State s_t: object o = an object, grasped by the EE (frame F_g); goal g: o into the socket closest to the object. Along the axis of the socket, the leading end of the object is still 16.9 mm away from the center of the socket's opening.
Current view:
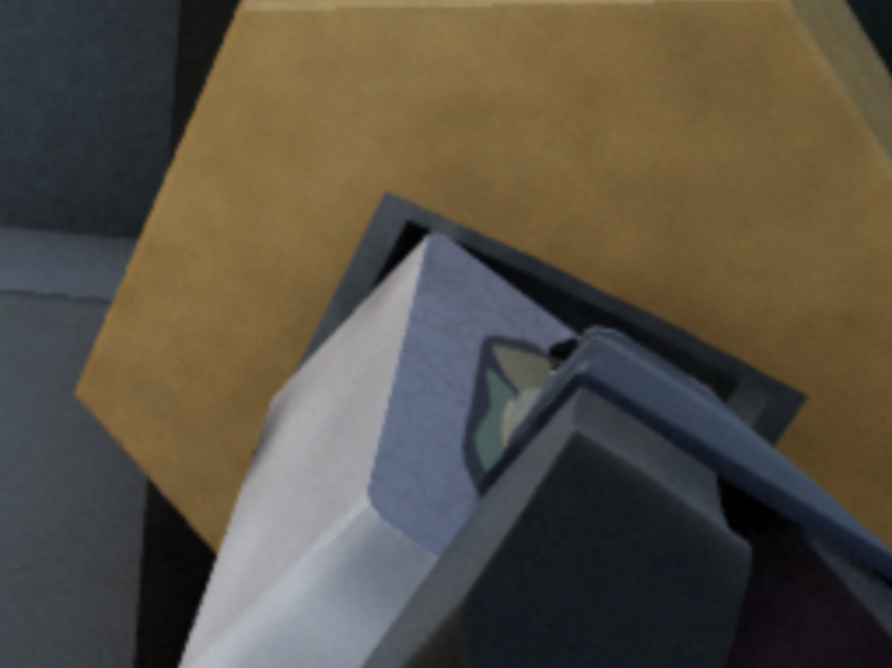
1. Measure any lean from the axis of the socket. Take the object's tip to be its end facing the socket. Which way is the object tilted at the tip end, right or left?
Left
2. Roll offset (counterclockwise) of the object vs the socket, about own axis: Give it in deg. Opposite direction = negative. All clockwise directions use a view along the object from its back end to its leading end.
-15
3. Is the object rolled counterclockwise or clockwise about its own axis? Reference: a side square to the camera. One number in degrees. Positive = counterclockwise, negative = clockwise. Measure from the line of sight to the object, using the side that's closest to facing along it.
-35
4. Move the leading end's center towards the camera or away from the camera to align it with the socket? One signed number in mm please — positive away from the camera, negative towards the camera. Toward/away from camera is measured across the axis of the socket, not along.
7.5
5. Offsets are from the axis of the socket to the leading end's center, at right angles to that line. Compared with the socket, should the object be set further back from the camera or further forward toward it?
Further back
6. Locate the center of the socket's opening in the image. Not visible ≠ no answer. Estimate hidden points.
(541, 397)
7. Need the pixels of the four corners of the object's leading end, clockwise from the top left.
(431, 224), (762, 474), (602, 613), (276, 387)
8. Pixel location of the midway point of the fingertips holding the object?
(529, 541)
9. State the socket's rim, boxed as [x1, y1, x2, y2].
[314, 215, 775, 563]
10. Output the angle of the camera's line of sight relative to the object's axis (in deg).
35 degrees
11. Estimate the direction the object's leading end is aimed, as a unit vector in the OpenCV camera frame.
[0.02, -0.47, 0.88]
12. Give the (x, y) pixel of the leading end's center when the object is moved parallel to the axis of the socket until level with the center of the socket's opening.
(546, 330)
